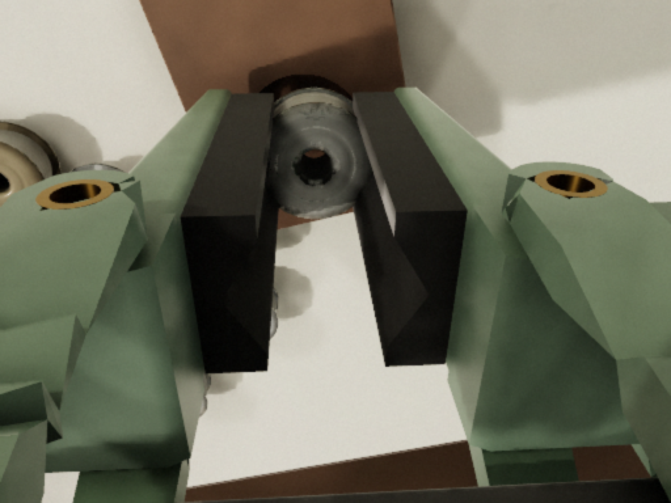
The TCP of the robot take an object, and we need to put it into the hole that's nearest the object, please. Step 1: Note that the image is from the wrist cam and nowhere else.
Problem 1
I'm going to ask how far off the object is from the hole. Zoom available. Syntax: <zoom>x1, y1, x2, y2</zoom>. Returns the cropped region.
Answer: <zoom>230, 0, 470, 240</zoom>
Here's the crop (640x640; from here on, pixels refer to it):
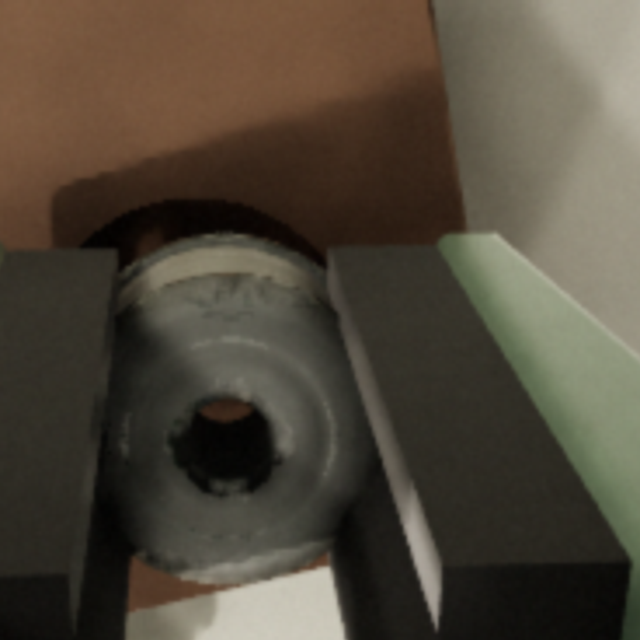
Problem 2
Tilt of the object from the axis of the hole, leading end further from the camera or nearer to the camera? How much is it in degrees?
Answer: Further, 5°
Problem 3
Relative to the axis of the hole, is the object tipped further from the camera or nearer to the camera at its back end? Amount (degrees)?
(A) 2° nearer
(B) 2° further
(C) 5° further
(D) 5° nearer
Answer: D
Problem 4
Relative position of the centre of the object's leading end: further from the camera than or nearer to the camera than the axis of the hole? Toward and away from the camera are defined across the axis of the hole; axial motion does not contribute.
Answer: Nearer
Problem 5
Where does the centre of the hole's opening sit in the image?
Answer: [197, 358]
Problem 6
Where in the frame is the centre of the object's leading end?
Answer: [224, 382]
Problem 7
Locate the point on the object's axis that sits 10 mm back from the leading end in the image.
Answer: [228, 432]
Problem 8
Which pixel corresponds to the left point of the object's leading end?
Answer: [76, 392]
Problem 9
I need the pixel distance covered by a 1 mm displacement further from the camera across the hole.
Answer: 12.1
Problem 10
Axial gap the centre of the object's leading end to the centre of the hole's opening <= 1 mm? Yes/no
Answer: No
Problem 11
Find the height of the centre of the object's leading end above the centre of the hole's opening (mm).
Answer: 6 mm
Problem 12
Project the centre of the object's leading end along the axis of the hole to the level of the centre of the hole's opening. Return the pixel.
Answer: [221, 348]
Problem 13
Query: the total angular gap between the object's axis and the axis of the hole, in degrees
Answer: 5°
